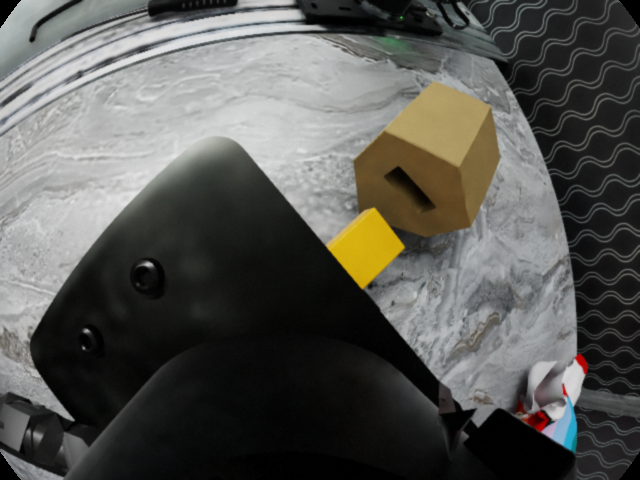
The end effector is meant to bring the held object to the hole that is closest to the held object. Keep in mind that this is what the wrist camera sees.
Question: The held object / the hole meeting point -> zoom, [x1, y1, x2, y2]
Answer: [310, 130, 500, 320]
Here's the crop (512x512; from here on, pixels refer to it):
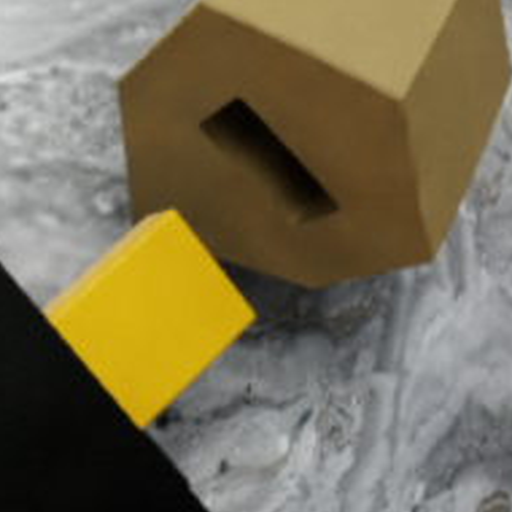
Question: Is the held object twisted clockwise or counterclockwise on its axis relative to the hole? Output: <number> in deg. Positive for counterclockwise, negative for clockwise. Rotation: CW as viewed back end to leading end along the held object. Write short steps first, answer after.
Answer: Across its leading end, its midline runs from (160, 210) to (242, 316)
Matched to the hole, that would run from (159, 210) to (243, 316)
So it's rolled about 1° clockwise
Final answer: -1
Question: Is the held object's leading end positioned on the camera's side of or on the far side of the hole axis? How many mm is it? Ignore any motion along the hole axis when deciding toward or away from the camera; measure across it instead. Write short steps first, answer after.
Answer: Leading end at (202, 264), hole at (268, 165)
Gap along the axis ≈ 17.1 mm
Pushed straight in, it lands at (244, 206)
Its miss has a component of 46.8 px away from the camera
Scale that way ≈ 2.83 px/mm
Offset = 46.8 / 2.83 = 16.5 mm
Final answer: far side, 16.5 mm
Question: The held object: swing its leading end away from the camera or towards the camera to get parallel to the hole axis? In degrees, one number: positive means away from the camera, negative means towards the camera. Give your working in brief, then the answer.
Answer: Leading end at (202, 264)
20 mm back along its center line: (131, 331)
If it were straight, that would be at (146, 339)
The difference has a component of 4.3 px away from the camera
At about 1.79 px/mm, that's 4.3 / 1.79 = 2.4 mm
Its back end leans asin(2.4 / 20) = 7° that way, so its leading end points towards the camera
Final answer: +7
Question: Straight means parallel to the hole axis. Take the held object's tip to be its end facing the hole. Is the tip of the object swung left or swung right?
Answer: It's swung right.
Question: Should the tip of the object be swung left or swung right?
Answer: It should be swung left.
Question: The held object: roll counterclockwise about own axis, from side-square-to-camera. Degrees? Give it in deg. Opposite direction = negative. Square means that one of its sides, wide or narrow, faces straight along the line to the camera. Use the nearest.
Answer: -15
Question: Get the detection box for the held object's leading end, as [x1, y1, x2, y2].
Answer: [147, 205, 259, 316]
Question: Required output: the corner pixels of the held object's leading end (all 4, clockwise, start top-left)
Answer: (147, 214), (174, 205), (259, 316), (226, 315)
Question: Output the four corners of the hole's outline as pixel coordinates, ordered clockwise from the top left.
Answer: (196, 125), (239, 95), (342, 209), (292, 227)
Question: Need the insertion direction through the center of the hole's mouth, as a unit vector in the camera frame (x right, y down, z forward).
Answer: [0.62, -0.73, 0.29]
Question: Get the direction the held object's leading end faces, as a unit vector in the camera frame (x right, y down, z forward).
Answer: [0.74, -0.66, 0.14]
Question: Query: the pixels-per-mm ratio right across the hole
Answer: 5.2
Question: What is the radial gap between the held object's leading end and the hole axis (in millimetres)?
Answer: 16.6 mm
